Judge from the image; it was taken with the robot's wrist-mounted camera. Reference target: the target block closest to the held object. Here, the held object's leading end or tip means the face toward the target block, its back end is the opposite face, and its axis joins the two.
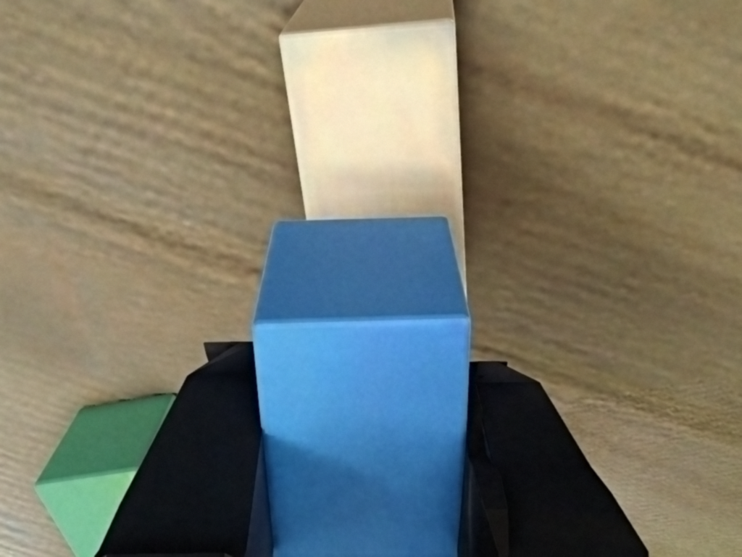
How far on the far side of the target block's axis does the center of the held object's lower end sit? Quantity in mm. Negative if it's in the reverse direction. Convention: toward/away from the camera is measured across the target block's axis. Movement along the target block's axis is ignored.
21.7
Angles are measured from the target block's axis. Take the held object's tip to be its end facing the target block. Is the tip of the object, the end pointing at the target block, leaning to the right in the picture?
No
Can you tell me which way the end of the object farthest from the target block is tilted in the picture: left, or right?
Right
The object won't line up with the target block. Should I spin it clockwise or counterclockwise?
Spin it 5° counterclockwise.
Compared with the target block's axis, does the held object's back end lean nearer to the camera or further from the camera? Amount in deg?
1° nearer
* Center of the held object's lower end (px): (366, 370)
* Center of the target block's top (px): (381, 193)
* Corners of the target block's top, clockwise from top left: (274, 32), (456, 17), (469, 327), (321, 333)
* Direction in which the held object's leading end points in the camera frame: [-0.01, -0.50, 0.87]
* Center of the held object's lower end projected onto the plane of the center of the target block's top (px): (376, 294)
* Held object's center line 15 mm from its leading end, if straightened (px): (359, 429)
